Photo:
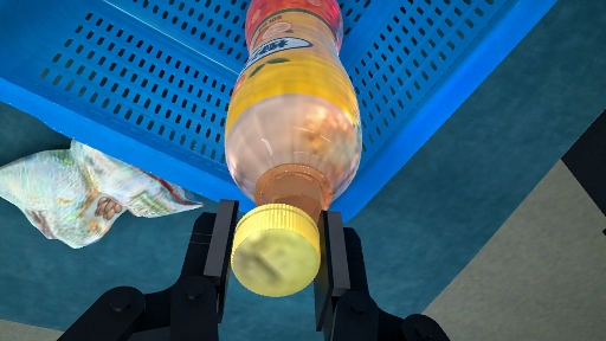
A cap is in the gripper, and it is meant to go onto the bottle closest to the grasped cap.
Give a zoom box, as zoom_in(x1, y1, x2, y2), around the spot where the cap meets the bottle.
zoom_in(200, 160, 370, 330)
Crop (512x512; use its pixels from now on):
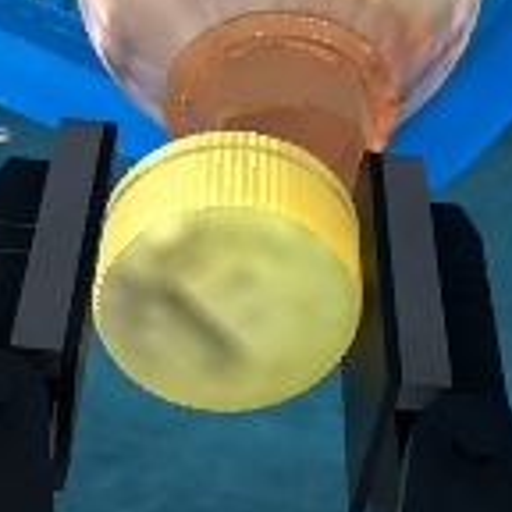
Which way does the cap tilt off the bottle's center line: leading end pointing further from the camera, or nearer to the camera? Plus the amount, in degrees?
9° further
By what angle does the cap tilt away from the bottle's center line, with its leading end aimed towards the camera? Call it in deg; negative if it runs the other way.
-9
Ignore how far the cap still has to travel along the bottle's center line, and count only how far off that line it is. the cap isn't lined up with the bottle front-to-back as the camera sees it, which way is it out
forward, toward the camera
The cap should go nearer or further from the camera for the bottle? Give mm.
Further, 3.5 mm.
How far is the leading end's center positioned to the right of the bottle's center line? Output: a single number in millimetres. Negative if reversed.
-6.0
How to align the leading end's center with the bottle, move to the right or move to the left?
right
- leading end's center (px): [230, 239]
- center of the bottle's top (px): [279, 170]
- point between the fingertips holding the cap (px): [230, 227]
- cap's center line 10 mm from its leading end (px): [229, 292]
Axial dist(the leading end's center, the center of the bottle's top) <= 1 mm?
no
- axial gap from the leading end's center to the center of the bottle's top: 15.8 mm
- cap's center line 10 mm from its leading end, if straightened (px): [228, 302]
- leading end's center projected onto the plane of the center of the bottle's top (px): [232, 150]
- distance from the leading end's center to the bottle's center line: 7.0 mm
